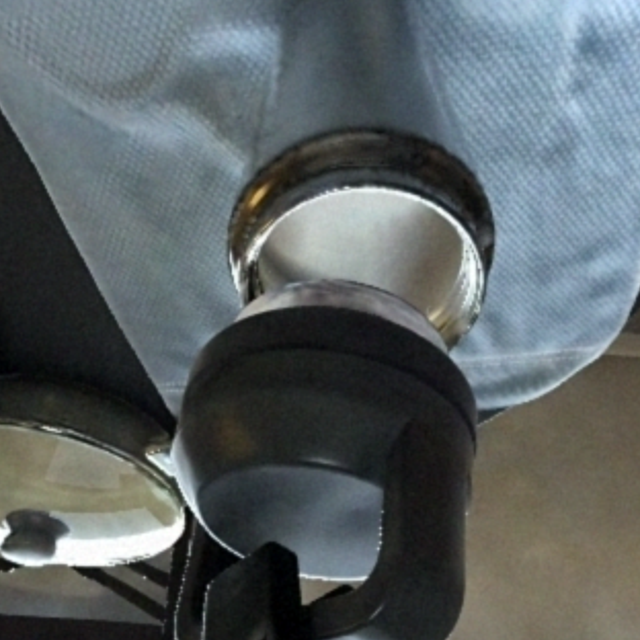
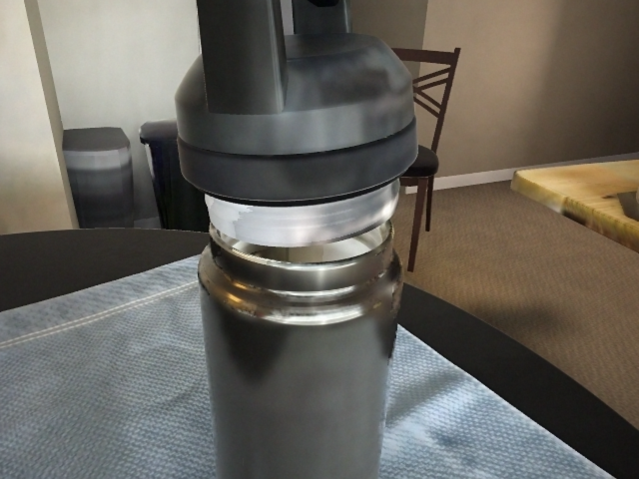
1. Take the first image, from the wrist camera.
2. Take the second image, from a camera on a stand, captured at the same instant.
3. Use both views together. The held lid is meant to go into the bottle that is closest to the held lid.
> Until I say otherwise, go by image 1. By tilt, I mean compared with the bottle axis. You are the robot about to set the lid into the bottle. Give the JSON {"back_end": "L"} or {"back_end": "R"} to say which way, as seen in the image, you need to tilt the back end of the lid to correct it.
{"back_end": "R"}
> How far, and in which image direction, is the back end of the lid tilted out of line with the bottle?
6° to the left
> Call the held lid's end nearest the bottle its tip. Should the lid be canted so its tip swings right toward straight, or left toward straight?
Left
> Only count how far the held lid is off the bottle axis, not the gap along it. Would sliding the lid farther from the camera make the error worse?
Yes
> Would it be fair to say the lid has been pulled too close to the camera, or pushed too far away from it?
pushed
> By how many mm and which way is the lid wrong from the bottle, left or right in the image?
8.1 mm left
